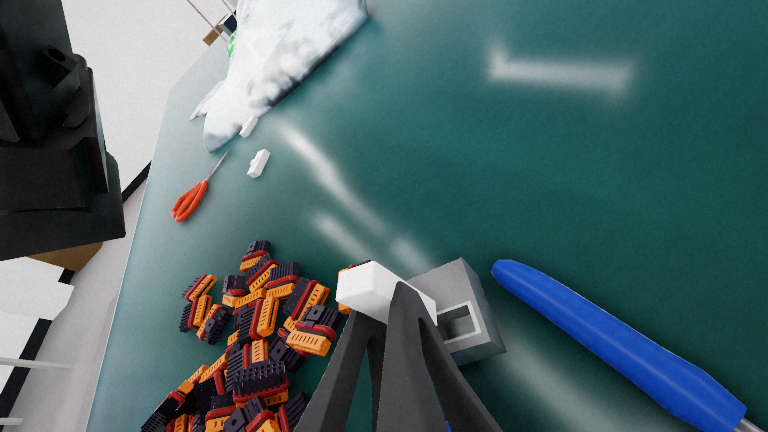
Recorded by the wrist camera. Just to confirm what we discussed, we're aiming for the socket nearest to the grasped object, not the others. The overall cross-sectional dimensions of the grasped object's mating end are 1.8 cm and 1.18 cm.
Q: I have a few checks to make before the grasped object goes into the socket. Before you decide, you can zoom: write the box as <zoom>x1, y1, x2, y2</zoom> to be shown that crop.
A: <zoom>340, 230, 530, 420</zoom>
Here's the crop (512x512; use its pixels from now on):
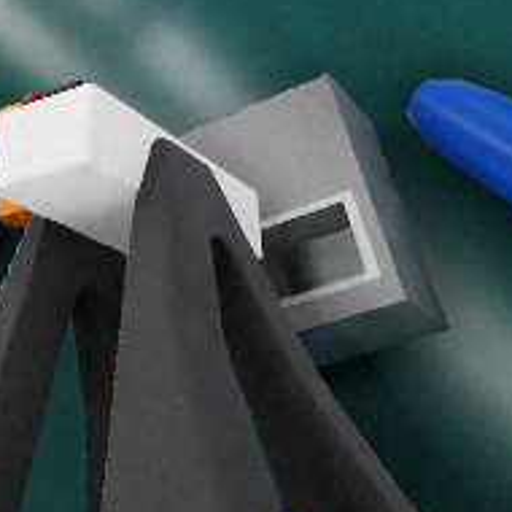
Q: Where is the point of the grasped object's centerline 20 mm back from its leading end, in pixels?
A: [152, 199]
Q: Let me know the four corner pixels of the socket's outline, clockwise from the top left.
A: [250, 233], [343, 200], [366, 272], [267, 303]
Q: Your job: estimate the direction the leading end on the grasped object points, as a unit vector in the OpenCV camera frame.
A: [0.60, 0.51, 0.62]
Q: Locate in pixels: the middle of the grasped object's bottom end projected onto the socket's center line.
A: [266, 226]
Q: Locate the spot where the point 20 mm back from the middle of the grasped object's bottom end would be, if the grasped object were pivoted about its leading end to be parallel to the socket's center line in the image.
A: [159, 203]
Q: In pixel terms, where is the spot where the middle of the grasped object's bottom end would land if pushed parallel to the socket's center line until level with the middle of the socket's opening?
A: [259, 259]
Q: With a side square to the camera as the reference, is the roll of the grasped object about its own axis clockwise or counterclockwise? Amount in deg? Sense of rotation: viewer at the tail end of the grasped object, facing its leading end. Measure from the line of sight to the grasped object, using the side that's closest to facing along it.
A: counterclockwise, 34°
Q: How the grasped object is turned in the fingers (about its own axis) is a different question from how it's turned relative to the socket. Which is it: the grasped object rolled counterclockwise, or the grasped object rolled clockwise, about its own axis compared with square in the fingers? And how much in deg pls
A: clockwise, 8°
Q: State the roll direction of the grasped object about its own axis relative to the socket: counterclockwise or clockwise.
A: clockwise
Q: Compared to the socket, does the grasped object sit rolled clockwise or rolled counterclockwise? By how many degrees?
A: clockwise, 9°
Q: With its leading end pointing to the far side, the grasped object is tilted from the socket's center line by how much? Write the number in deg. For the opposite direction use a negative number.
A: -5
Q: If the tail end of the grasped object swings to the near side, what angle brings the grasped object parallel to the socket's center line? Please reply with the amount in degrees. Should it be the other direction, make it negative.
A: 5
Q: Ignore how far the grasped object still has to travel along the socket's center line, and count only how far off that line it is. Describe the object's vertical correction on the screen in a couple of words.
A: Move it up
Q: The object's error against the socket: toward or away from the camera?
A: Away
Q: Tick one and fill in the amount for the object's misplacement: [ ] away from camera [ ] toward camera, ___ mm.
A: Away from camera, 7 mm
